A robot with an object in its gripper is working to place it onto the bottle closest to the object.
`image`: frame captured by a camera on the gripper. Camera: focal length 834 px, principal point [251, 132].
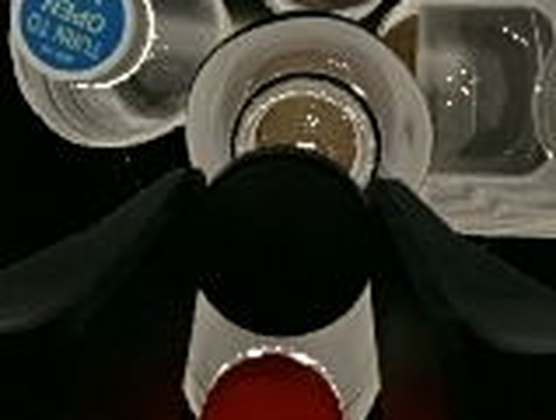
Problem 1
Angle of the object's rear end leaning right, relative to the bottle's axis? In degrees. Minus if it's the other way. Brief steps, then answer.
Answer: Leading end at [283, 232]
10 mm back along its center line: [281, 245]
If it were straight, that would be at [280, 244]
The difference has a component of 0.4 px right
At about 6.35 px/mm, that's 0.4 / 6.35 = 0.1 mm
Its rear end leans asin(0.1 / 10) = 1° that way, so its leading end points left
Answer: 1
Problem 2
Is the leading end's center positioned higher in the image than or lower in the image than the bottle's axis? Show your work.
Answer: Leading end at [283, 232], bottle at [304, 152]
Gap along the axis ≈ 18.3 mm
Pushed straight on, it lands at [286, 215]
Its miss has a component of 63.1 px down in the image
Scale that way ≈ 5.22 px/mm
Offset = 63.1 / 5.22 = 12.1 mm
Answer: lower
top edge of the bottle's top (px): [304, 86]
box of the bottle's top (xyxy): [239, 86, 370, 217]
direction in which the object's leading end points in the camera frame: [0.07, -0.09, 0.99]
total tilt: 2 deg
